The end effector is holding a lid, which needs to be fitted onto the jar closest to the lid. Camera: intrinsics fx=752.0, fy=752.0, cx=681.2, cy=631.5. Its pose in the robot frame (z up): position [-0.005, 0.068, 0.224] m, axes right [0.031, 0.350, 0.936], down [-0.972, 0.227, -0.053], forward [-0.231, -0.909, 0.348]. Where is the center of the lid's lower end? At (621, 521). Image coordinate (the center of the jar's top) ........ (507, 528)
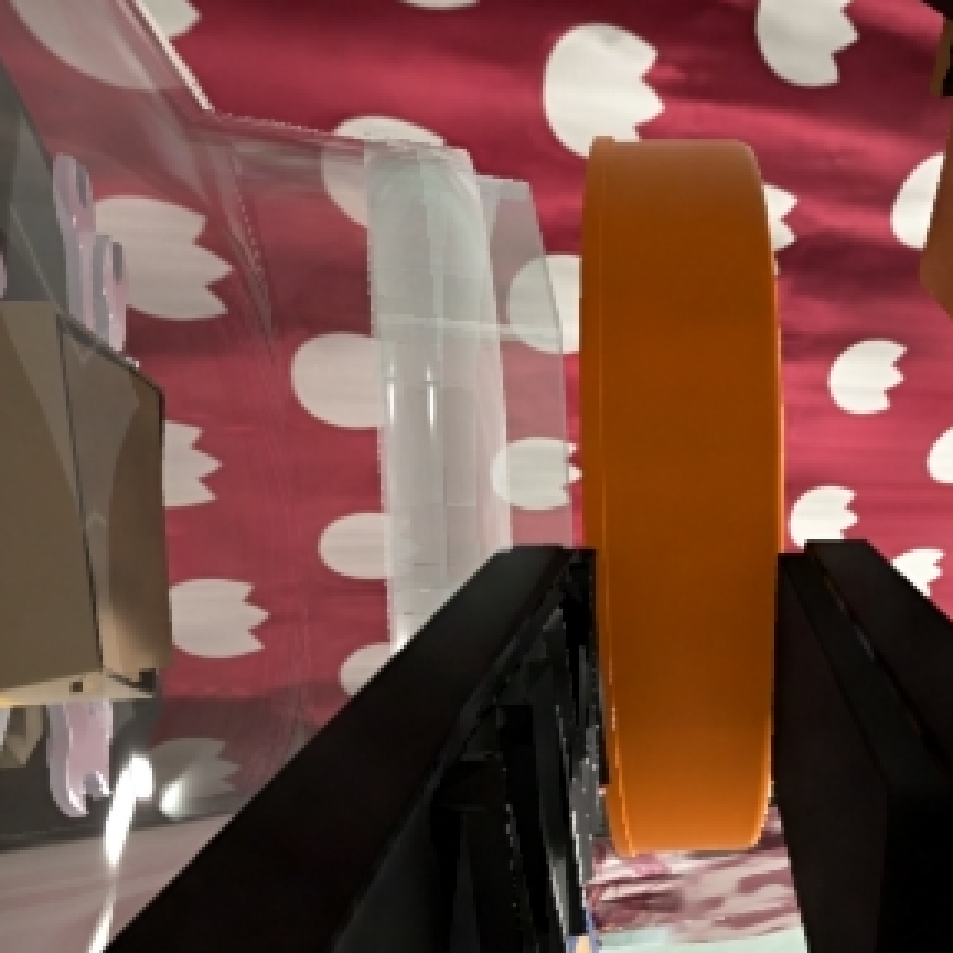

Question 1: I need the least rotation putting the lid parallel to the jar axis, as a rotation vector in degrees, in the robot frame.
[20, -3, 0]

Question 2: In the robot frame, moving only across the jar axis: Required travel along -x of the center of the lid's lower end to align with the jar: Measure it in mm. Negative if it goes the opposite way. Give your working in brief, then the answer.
Move toward the bottom of the picture ≈ 1.1 mm, along [-1.00, 0.10, 0.00]
Move to the far side ≈ 2.3 mm, along [-0.10, -1.00, 0.00]
x: 1.1 × -1.0 + 2.3 × -0.1 = -1.3 mm
Answer: 1.3

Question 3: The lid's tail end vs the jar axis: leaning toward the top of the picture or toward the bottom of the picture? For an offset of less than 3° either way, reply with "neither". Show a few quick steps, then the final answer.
Leading end at (621, 521)
20 mm back along its center line: (734, 518)
If it were straight, that would be at (724, 521)
The difference has a component of 1.9 px toward the top of the picture
At about 5.56 px/mm, that's 1.9 / 5.56 = 0.3 mm
Its tail end leans asin(0.3 / 20) = 1° that way, so its leading end points toward the bottom of the picture
Answer: neither

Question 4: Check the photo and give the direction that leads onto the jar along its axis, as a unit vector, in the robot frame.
[0.00, 0.00, -1.00]

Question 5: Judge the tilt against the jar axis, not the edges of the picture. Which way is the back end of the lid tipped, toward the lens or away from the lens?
Toward the lens

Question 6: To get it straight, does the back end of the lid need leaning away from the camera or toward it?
Away from the camera

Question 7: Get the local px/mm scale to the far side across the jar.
0.8

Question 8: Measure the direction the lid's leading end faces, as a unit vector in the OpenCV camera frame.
[-1.00, 0.02, -0.01]

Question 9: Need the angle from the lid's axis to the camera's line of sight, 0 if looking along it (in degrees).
86°

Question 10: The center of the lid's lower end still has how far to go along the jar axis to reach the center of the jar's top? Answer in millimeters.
19.6 mm

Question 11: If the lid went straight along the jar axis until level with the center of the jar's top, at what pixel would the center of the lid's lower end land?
(508, 521)
